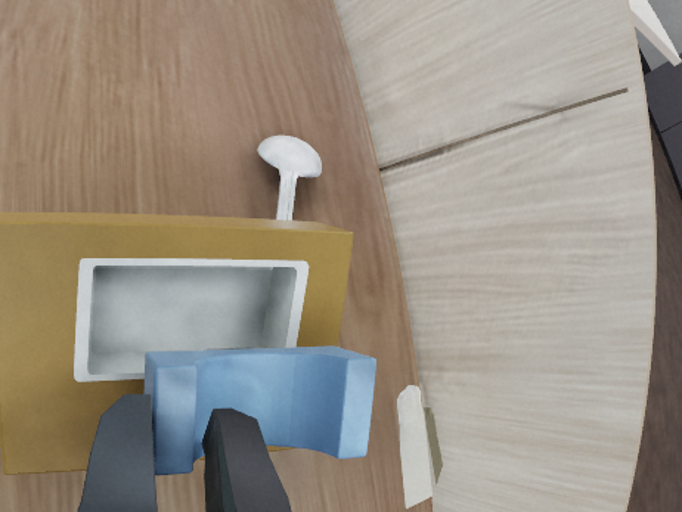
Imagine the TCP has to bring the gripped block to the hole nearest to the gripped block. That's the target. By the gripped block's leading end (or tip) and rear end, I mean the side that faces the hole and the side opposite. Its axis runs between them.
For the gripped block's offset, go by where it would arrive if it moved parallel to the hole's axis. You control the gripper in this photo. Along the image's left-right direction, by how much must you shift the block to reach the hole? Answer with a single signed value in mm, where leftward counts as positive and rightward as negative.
+11.0 mm

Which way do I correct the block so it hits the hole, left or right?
left

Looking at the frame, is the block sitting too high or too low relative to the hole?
Too low

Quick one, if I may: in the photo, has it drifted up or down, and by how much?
Down, 22.0 mm

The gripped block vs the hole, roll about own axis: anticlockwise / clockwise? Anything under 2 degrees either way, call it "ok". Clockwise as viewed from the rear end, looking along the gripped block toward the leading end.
ok

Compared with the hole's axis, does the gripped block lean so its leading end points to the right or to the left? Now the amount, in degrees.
6 degrees right

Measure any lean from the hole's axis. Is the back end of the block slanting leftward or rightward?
It slants leftward.

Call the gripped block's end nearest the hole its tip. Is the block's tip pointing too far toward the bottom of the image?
Yes

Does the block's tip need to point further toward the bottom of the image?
No
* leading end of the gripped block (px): (241, 393)
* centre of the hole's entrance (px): (195, 319)
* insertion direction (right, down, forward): [-0.32, -0.28, 0.90]
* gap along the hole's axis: 12.5 mm
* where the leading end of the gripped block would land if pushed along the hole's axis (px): (227, 378)
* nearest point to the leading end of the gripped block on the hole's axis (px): (208, 332)
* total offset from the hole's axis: 24.7 mm
